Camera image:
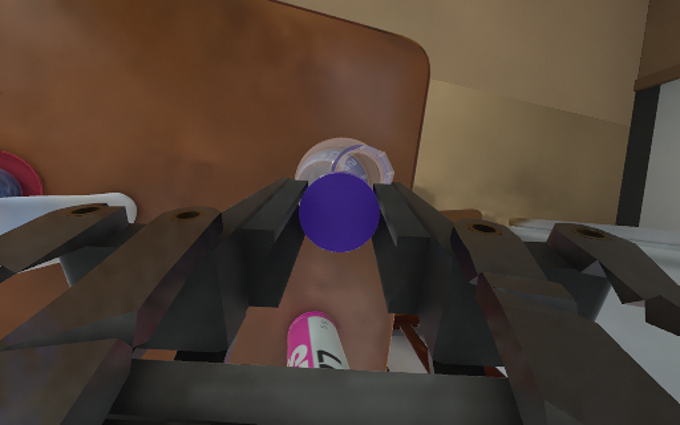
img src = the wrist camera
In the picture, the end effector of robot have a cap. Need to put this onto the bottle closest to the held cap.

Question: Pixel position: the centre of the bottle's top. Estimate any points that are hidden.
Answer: (367, 174)
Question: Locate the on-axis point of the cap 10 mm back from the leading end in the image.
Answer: (339, 213)
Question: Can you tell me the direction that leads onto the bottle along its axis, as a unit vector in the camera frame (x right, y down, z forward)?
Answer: [-0.19, -0.05, 0.98]
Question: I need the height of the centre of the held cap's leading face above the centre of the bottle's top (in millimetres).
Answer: 6 mm
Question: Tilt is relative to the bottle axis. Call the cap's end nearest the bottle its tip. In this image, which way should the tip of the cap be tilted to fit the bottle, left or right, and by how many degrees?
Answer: Left, 12 degrees
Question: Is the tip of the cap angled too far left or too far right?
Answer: Too far right
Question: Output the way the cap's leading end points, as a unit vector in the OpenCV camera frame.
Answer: [0.02, -0.18, 0.98]
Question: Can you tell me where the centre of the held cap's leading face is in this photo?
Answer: (339, 209)
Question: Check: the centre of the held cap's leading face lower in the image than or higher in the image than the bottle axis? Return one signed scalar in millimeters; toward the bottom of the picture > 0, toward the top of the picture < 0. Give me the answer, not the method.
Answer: +16
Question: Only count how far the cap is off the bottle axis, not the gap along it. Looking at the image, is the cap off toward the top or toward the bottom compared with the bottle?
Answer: It's off toward the bottom of the image.
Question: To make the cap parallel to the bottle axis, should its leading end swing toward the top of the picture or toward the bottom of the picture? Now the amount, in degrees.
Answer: down, 8 degrees
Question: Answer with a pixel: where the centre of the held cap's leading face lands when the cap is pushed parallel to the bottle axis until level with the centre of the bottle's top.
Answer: (337, 208)
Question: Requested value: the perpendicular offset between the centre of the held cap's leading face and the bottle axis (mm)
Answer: 21 mm
